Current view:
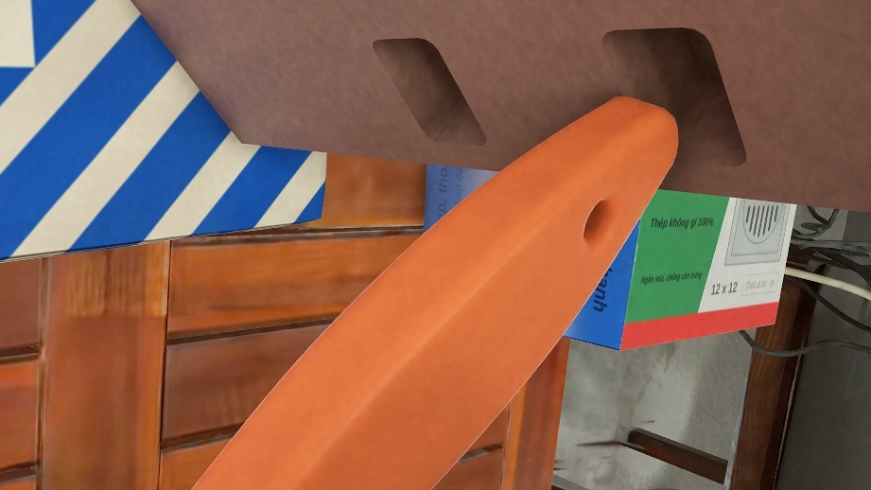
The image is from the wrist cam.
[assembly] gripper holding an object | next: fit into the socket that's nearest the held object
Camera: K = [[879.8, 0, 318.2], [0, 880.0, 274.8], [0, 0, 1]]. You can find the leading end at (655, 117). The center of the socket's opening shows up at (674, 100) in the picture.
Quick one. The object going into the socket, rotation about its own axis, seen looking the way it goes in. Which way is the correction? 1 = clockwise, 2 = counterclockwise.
2
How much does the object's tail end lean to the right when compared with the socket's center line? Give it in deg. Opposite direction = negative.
-8
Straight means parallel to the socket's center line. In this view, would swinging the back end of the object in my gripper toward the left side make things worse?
Yes
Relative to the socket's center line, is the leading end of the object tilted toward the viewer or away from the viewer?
Toward
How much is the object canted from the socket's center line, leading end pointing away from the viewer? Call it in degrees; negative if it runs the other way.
-6
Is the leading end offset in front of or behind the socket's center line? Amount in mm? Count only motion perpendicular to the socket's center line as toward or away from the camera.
2.5 mm behind
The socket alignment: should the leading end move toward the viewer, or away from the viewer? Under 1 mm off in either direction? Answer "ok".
Toward
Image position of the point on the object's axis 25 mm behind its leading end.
(514, 269)
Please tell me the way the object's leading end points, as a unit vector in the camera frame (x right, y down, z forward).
[0.69, -0.70, 0.18]
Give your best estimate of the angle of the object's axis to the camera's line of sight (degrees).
58
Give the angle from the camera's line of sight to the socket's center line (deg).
51
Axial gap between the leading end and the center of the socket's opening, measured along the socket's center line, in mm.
1.3 mm
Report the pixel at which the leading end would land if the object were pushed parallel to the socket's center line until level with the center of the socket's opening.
(661, 109)
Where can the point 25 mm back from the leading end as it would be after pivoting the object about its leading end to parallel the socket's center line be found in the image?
(547, 281)
